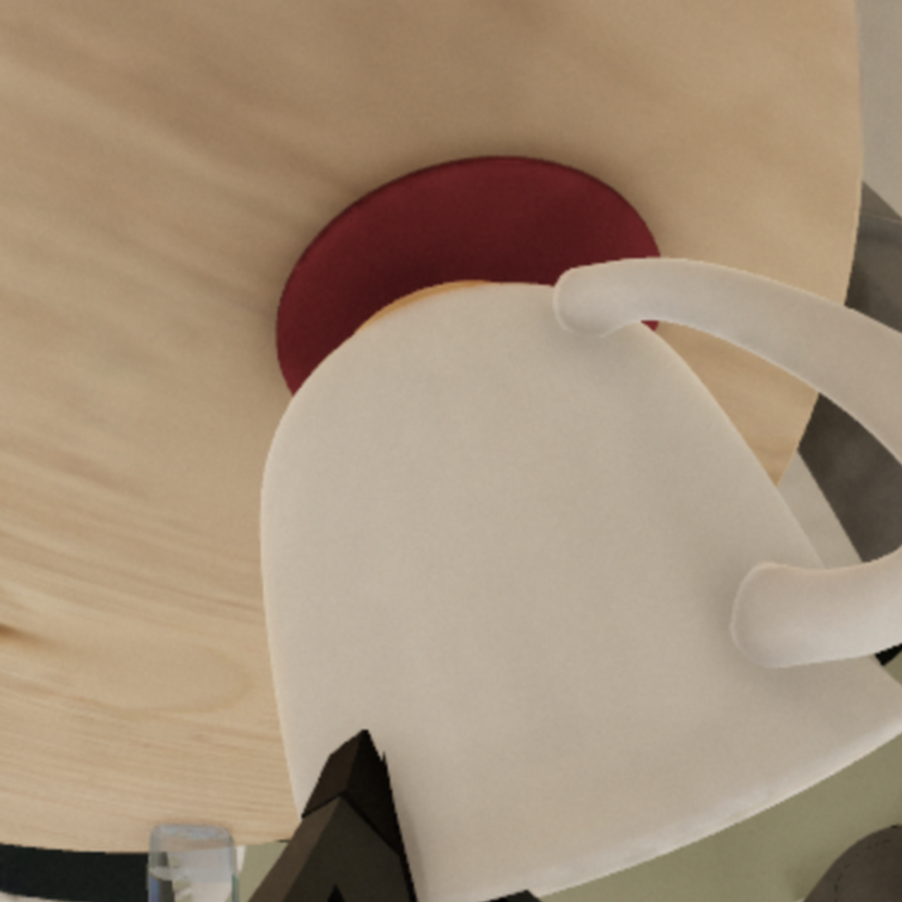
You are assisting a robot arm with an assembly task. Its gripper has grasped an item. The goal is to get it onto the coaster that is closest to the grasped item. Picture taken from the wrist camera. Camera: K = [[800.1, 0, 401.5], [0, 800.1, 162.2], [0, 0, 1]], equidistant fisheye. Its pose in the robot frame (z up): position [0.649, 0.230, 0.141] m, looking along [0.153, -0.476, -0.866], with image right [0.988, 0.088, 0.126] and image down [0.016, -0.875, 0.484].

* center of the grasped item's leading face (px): (445, 362)
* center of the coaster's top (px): (478, 337)
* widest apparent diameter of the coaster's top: 397 px
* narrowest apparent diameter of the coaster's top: 292 px
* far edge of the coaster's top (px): (508, 456)
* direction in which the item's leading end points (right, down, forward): [-0.22, -0.55, 0.81]
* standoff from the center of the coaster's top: 17 mm
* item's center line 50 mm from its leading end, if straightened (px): (494, 562)
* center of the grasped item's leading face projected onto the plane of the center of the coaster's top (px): (432, 311)
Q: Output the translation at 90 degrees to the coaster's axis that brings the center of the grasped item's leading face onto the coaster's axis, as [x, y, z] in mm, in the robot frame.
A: [11.9, -8.3, 0.0]
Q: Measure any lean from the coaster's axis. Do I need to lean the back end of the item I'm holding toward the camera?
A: Yes.
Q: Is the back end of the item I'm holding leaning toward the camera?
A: No.
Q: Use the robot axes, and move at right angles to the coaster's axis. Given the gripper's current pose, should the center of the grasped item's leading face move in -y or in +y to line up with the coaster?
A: -y
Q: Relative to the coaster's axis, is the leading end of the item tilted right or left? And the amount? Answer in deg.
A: left, 4°
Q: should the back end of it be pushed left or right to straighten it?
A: left
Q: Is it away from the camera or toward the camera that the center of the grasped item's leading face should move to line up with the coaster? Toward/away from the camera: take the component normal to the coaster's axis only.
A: away
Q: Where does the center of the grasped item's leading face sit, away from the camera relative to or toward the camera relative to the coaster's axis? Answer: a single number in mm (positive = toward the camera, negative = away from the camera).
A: 12
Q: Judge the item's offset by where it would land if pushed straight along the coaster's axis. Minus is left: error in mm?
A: -9 mm
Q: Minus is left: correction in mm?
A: 9 mm
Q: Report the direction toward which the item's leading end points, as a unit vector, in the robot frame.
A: [-0.11, 0.08, -0.99]
